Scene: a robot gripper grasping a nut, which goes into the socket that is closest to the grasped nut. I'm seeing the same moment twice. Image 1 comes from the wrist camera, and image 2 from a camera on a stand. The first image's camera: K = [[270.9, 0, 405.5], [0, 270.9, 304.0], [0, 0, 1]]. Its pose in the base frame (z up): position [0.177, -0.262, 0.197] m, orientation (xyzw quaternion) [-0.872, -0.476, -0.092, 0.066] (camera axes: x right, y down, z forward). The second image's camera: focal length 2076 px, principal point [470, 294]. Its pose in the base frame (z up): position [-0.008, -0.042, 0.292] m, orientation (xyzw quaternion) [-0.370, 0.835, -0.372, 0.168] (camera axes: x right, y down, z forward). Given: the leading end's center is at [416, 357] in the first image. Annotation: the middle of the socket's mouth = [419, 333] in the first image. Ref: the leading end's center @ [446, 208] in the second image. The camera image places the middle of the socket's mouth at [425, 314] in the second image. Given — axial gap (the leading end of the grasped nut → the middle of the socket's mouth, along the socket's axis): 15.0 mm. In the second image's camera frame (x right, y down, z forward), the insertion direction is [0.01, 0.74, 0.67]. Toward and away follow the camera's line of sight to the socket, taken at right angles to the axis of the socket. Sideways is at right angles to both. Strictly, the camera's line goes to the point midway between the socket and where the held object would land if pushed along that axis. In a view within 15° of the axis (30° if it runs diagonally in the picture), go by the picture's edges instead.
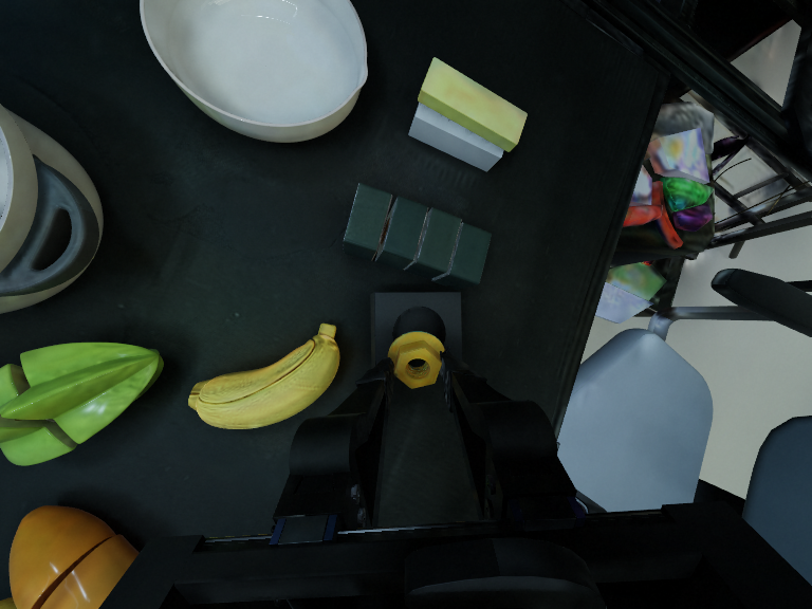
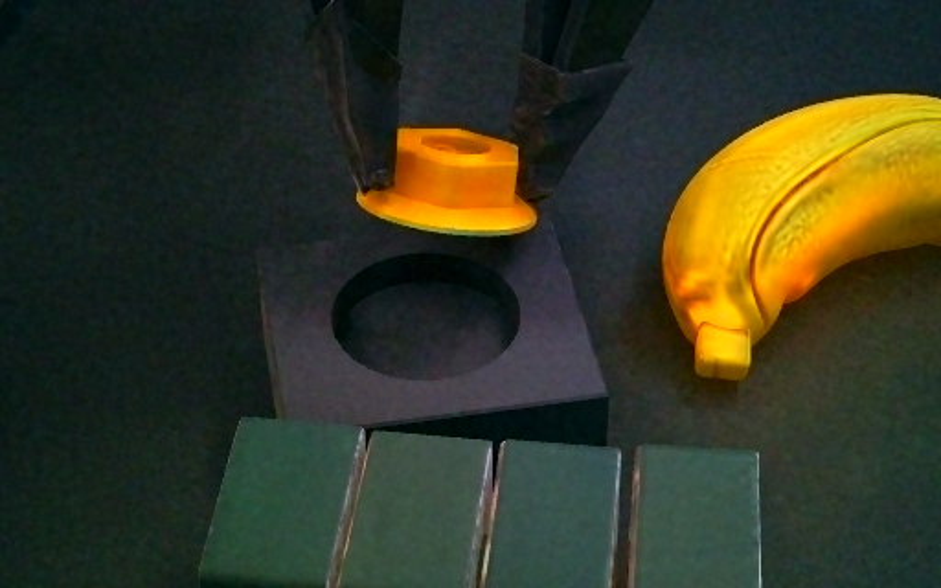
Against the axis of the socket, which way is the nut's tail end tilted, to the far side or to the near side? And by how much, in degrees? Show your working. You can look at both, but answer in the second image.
If it were straight, the nut would be seen about 50° from end-on
It's seen about 75° from end-on
Its tail end leans 75 - 50 = 25° to the far side, so its leading end points to the near side
Answer: Far side, 25°
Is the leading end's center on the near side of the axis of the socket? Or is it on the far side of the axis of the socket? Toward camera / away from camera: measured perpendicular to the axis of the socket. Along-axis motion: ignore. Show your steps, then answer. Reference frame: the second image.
The second image: leading end at [446, 208], socket at [425, 314]
The first image: leading end at [416, 357], socket at [419, 333]
Let g be the gap along the axis, d the offset away from the second image's camera, and s the offset to the right in the second image
s ≈ 4.4 mm
In the second image it looks 20.0 mm out along the axis: 0.74 g + 0.67 d - 0.01 s = 20.0
In the first image it looks 13.8 mm across the axis (down is positive): 0.99 d + 0.15 s = 13.8
Solving: g = 15.1 mm, d = 13.3 mm
Answer: Far side
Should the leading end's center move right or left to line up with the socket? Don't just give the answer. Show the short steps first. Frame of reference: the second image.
Leading end at [446, 208], socket at [425, 314]
Gap along the axis ≈ 15.0 mm
Pushed straight in, it lands at [447, 267]
Its miss has a component of 23.0 px right
Scale that way ≈ 5.2 px/mm
Offset = 23.0 / 5.2 = 4.4 mm
Answer: Left
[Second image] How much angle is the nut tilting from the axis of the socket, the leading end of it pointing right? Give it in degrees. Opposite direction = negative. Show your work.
Leading end at [446, 208]
10 mm back along its center line: [453, 157]
If it were straight, that would be at [446, 167]
The difference has a component of 7.8 px right
At about 5.33 px/mm, that's 7.8 / 5.33 = 1.5 mm
Its tail end leans asin(1.5 / 10) = 9° that way, so its leading end points left
Answer: -9
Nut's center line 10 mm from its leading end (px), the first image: [417, 366]
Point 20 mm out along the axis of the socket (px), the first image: [429, 336]
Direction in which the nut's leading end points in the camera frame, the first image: [-0.01, -0.35, 0.94]
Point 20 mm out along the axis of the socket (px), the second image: [423, 234]
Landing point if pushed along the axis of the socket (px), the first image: [410, 353]
